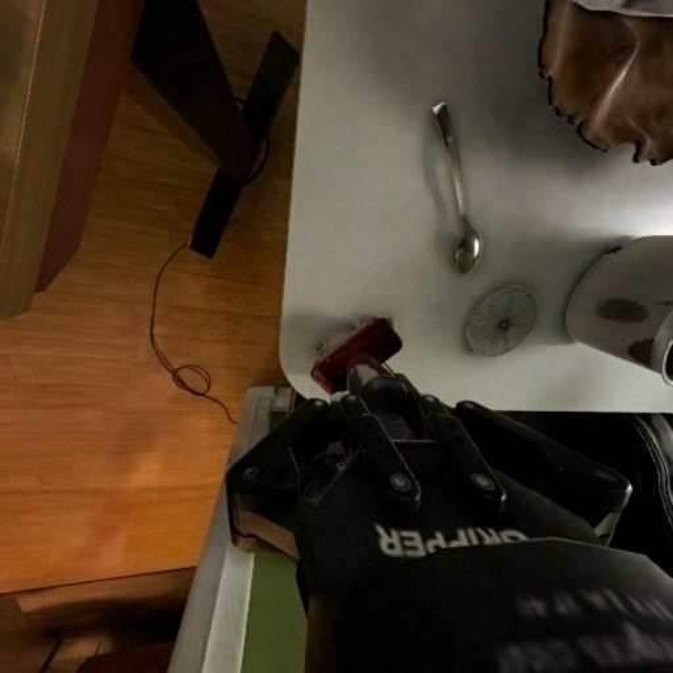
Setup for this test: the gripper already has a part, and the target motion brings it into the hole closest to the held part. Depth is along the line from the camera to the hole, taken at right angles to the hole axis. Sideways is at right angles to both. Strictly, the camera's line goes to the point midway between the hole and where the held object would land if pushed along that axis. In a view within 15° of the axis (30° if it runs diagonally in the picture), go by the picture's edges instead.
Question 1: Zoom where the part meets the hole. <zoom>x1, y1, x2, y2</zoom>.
<zoom>220, 250, 470, 500</zoom>
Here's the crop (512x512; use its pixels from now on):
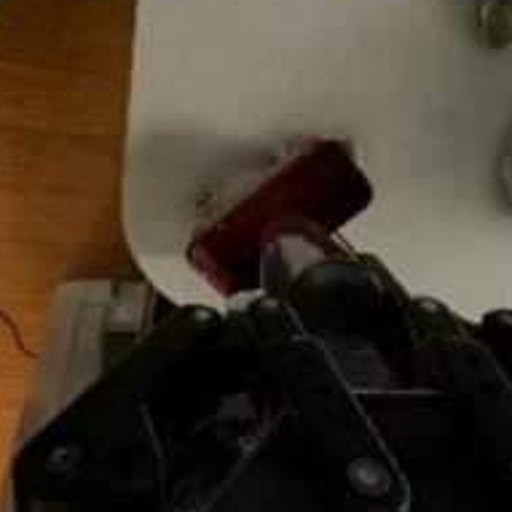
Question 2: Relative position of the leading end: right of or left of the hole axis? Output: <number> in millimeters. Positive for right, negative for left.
0
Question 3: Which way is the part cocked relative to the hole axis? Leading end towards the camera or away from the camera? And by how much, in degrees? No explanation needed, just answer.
Away, 20°
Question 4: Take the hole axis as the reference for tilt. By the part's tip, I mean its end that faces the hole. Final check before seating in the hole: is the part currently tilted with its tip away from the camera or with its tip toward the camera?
It is tilted with its tip 20° away from the camera.
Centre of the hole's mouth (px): (281,225)
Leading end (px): (290,244)
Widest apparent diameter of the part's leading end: 64 px
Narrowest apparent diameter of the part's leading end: 62 px
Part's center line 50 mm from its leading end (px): (313,275)
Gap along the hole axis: 18 mm
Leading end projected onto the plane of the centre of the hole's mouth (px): (280,225)
